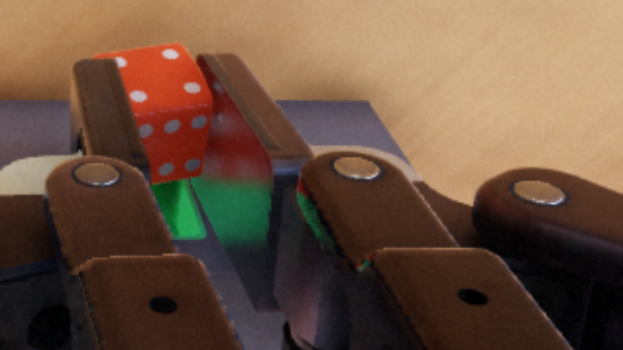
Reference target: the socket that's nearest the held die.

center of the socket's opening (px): (139, 203)
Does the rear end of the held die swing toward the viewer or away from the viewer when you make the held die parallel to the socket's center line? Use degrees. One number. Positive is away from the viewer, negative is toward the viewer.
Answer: 8
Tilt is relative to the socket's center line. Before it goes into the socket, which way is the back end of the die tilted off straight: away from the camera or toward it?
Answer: The back end is tilted 8° toward the camera.
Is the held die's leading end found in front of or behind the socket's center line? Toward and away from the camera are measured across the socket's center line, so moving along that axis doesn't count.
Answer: behind
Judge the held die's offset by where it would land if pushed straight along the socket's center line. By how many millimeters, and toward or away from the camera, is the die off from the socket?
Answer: 3.3 mm away from the camera.
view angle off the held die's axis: 49°
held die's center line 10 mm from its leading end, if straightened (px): (151, 97)
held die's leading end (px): (145, 152)
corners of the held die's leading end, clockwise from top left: (82, 128), (172, 114), (211, 178), (115, 195)
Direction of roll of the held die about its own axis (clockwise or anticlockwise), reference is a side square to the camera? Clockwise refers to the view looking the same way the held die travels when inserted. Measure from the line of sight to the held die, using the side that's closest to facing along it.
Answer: anticlockwise
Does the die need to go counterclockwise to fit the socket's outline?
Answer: No
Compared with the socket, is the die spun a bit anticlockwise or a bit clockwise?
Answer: anticlockwise
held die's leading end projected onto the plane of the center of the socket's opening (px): (140, 191)
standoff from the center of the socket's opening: 7.2 mm
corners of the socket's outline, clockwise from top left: (82, 173), (180, 174), (202, 236), (95, 236)
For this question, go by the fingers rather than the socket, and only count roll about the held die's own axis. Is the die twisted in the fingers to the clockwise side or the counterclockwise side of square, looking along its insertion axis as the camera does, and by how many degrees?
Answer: the counterclockwise side, 11 degrees
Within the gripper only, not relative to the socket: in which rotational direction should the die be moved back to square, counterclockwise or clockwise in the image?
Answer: Clockwise
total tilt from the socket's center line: 8°
